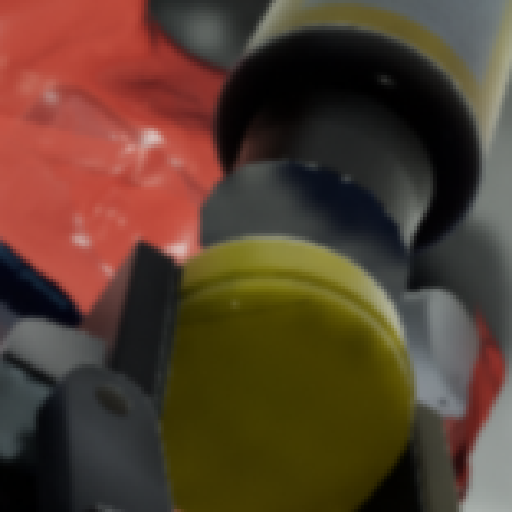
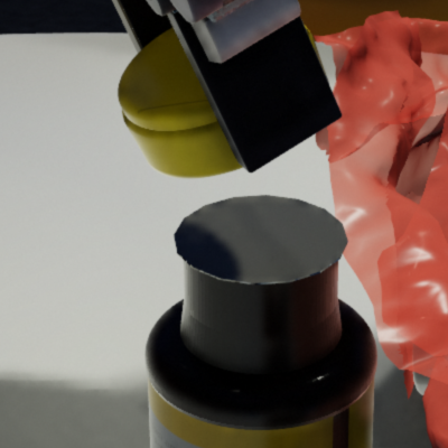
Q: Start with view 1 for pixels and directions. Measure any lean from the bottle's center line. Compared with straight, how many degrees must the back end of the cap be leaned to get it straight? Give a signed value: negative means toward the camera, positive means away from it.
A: +18.6°

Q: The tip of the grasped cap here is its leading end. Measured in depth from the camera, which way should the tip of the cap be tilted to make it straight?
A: Toward the camera

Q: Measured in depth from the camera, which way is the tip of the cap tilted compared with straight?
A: Away from the camera

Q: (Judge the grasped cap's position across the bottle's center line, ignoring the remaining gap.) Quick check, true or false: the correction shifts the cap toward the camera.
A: False

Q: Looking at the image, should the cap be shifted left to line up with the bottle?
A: Yes

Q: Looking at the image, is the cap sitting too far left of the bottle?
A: No

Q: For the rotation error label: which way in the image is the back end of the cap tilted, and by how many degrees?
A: Right, 10.6°

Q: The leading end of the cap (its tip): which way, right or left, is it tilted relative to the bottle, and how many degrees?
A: Left, 10.6°
